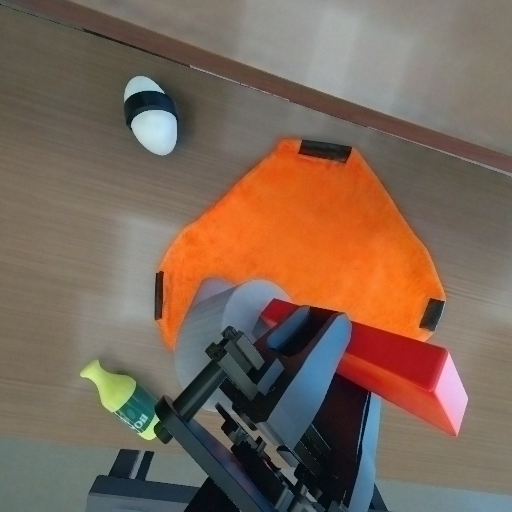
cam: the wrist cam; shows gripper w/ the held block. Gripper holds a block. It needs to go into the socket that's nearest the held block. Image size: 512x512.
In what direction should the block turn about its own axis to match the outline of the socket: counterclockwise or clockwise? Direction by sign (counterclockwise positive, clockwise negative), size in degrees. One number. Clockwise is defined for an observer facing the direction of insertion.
-4

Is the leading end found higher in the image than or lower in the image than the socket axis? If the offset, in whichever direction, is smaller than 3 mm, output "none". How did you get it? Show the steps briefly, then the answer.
Leading end at (278, 320), socket at (272, 339)
Gap along the axis ≈ 9.0 mm
Pushed straight in, it lands at (268, 323)
Its miss has a component of 16.4 px up in the image
Scale that way ≈ 1.62 px/mm
Offset = 16.4 / 1.62 = 10.1 mm
Answer: Higher

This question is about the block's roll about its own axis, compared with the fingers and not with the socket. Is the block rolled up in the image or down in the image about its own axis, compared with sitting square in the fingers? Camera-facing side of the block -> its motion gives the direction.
Down

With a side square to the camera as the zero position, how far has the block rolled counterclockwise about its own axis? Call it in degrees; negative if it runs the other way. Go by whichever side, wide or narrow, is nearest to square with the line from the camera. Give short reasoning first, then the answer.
Across its leading end, its midline runs from (271, 330) to (285, 312)
Square to the camera, that would run from (274, 332) to (282, 309)
So it's rolled about 22° clockwise
Answer: -22

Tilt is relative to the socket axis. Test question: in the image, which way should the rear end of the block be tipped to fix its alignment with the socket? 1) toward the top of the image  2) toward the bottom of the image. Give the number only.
1

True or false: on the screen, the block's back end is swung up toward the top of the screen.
False

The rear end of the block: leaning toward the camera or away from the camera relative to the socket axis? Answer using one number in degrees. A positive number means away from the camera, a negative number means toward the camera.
-16

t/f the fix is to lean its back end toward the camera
false
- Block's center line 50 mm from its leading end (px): (348, 350)
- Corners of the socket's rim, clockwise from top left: (262, 310), (291, 344), (283, 369), (250, 333)
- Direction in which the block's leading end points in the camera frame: [-0.53, -0.02, 0.85]
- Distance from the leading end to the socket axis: 10.2 mm
